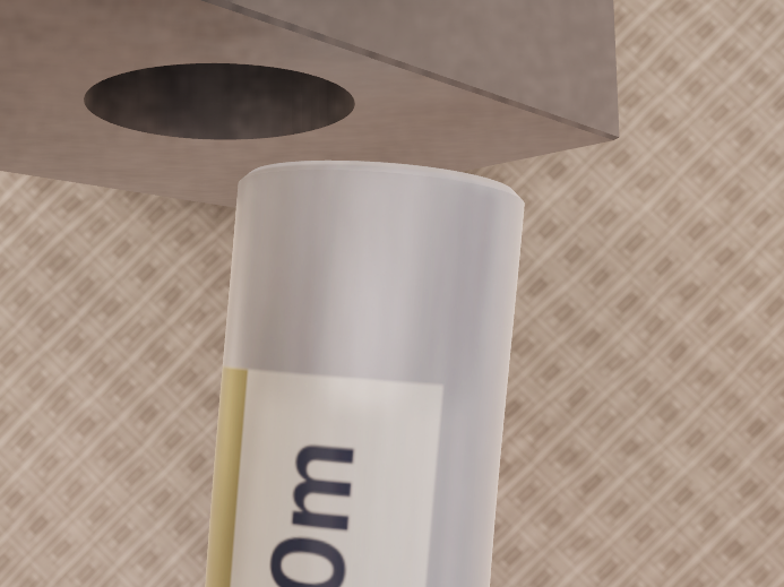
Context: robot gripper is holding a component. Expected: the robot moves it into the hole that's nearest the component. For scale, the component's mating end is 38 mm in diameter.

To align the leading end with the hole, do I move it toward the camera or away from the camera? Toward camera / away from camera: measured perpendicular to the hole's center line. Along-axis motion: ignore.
away
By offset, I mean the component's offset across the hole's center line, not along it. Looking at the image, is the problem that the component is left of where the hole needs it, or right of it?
It's right of it.
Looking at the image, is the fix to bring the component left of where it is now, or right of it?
The fix is to bring it left.
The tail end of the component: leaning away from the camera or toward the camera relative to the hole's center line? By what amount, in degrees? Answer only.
away, 2.6 degrees
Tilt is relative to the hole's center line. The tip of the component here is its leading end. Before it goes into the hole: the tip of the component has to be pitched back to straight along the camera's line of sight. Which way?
Away from the lens
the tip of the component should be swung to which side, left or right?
left
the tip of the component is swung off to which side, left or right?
right
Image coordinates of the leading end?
(381, 185)
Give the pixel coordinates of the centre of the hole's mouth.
(221, 106)
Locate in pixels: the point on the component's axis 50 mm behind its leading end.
(352, 564)
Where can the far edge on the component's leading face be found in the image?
(372, 206)
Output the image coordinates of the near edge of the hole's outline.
(209, 63)
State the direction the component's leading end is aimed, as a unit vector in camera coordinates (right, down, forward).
[0.08, -1.00, 0.03]
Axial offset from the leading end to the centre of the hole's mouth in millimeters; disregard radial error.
15.1 mm
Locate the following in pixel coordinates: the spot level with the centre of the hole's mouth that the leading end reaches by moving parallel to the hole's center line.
(378, 74)
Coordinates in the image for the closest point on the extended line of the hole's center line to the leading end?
(223, 208)
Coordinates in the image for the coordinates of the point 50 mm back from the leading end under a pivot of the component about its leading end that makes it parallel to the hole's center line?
(391, 567)
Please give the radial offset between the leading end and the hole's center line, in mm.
26.3 mm
